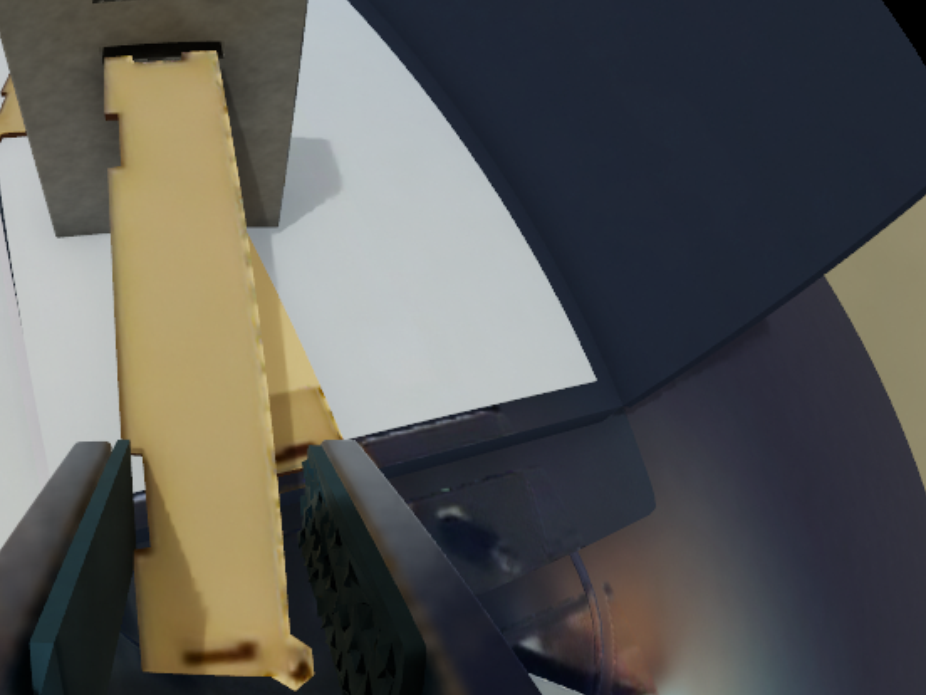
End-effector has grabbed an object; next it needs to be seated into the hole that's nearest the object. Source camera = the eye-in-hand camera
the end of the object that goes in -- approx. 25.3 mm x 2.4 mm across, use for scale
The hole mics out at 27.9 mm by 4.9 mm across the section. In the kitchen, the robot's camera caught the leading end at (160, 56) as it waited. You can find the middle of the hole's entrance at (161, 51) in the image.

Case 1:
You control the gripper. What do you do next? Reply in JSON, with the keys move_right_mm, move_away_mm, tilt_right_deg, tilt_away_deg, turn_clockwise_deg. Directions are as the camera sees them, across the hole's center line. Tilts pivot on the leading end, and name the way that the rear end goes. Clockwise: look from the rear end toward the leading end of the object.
{"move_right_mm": 0.3, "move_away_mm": -0.4, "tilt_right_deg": -2, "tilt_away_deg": -13, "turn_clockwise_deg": 0}
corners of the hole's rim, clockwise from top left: (98, 47), (224, 41), (223, 58), (101, 64)
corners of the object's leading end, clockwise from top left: (104, 57), (216, 49), (216, 57), (105, 64)
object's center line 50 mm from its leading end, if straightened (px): (165, 193)
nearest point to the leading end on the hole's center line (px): (162, 54)
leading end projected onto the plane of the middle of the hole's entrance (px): (160, 53)
